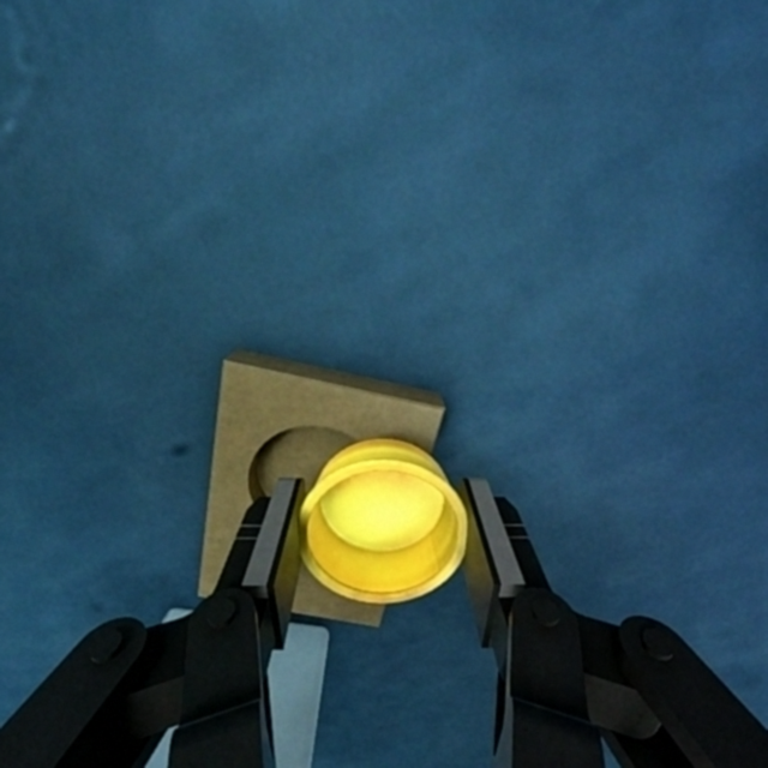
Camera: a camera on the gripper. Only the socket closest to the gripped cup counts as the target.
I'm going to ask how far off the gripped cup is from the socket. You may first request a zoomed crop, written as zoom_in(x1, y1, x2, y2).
zoom_in(160, 230, 580, 650)
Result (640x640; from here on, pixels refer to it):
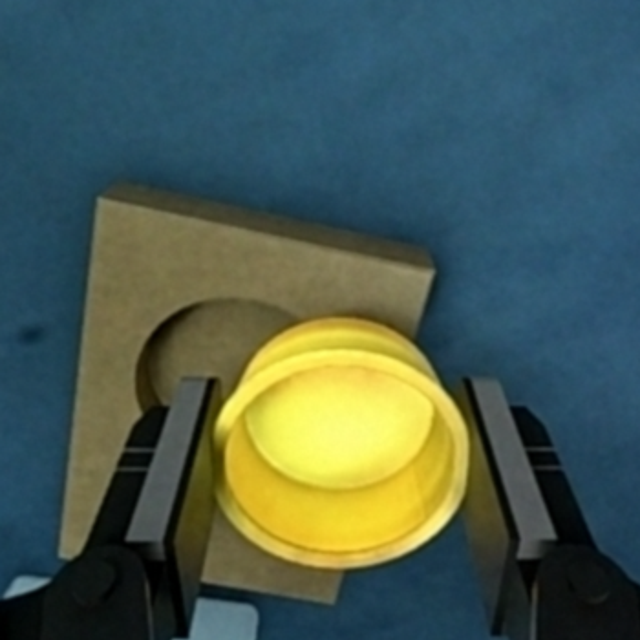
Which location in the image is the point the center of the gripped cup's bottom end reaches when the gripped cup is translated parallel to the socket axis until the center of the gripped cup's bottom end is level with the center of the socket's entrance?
(339, 372)
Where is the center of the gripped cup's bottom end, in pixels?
(339, 406)
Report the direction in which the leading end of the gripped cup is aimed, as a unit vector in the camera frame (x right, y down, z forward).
[-0.01, -0.33, 0.94]
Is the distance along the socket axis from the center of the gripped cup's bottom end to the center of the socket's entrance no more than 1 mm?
No
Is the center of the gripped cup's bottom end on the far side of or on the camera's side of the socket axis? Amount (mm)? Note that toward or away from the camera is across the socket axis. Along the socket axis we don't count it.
8 mm to the camera's side
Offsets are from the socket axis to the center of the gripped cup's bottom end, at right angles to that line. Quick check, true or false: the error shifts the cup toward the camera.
True
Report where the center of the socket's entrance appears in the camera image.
(237, 389)
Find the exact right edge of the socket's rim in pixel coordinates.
(338, 402)
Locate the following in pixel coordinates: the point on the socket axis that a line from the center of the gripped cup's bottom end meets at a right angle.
(227, 424)
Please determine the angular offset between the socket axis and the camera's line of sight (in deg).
34
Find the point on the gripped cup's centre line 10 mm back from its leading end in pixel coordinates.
(339, 436)
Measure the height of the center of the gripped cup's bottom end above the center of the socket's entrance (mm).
13
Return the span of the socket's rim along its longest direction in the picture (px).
205
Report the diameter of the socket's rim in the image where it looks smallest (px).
175
